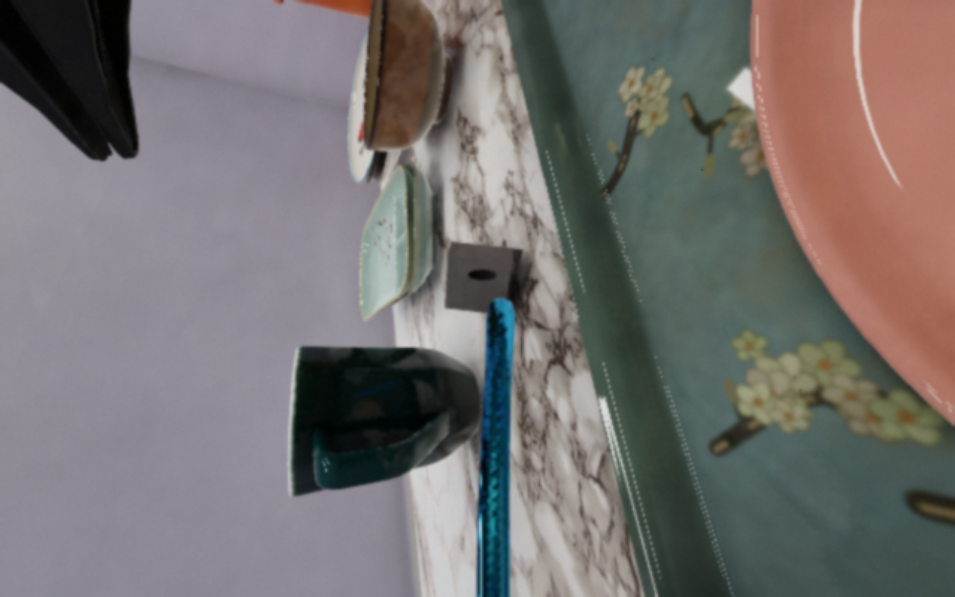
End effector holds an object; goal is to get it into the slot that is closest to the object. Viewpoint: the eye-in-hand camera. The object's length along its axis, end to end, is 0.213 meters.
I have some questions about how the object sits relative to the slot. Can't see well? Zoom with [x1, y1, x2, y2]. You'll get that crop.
[440, 240, 590, 390]
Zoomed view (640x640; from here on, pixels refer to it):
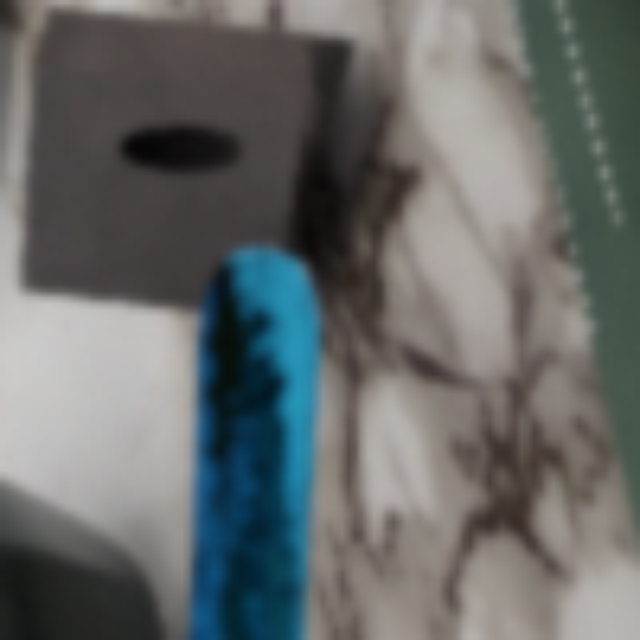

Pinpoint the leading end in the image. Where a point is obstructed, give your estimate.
(261, 251)

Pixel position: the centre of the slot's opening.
(181, 149)

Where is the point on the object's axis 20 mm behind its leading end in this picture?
(260, 389)

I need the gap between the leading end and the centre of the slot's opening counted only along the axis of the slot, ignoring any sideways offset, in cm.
2.41

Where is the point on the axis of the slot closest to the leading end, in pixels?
(169, 255)

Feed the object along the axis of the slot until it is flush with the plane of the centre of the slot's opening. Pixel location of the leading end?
(262, 145)

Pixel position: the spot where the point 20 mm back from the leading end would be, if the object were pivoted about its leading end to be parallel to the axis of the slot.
(260, 364)

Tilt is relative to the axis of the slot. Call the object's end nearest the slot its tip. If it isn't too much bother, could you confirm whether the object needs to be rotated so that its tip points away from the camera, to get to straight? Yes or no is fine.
Yes

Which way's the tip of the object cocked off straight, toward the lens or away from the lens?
Toward

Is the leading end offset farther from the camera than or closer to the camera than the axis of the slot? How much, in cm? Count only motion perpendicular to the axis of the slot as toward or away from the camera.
0.12 cm closer
